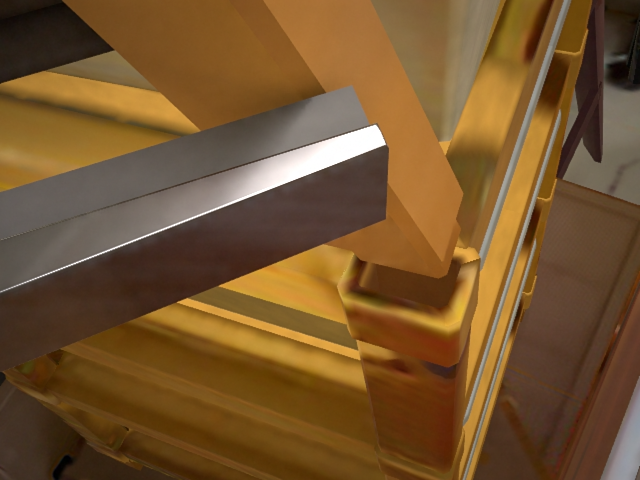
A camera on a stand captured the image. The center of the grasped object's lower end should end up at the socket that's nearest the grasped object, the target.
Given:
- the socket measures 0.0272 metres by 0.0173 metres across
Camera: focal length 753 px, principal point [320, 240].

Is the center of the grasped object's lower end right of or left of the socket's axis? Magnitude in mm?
0.4 mm right
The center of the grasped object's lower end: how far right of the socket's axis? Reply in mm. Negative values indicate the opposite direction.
0.4
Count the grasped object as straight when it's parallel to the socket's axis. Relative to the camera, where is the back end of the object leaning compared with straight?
Toward the camera
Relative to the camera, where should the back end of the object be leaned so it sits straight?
Away from the camera
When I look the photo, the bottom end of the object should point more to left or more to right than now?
left
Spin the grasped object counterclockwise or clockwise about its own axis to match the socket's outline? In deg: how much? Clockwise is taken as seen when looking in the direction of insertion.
1° counterclockwise
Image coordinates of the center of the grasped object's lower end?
[407, 241]
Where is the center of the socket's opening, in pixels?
[408, 272]
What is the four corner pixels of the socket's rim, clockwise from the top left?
[373, 236], [463, 259], [446, 310], [353, 284]
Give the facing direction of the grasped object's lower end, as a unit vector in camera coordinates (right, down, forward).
[0.35, 0.34, 0.87]
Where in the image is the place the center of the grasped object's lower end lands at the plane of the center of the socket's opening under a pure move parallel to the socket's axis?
[410, 271]
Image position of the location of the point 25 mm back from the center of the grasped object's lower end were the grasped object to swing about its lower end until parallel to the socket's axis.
[403, 185]
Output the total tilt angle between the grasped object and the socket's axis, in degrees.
17
